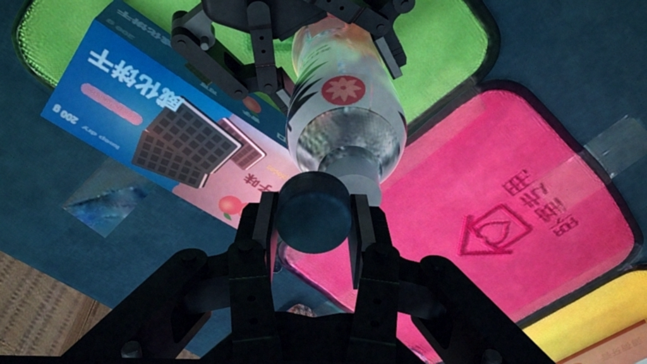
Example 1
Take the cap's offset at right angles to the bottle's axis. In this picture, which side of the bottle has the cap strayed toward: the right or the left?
It has strayed toward the left.
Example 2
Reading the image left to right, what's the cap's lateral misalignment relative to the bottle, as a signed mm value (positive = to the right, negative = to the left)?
-17.0 mm
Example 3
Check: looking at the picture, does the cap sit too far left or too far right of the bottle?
Too far left
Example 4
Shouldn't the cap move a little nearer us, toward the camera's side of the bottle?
No
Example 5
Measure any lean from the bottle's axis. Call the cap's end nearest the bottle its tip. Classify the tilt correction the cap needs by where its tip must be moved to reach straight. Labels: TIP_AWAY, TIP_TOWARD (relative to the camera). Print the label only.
TIP_TOWARD
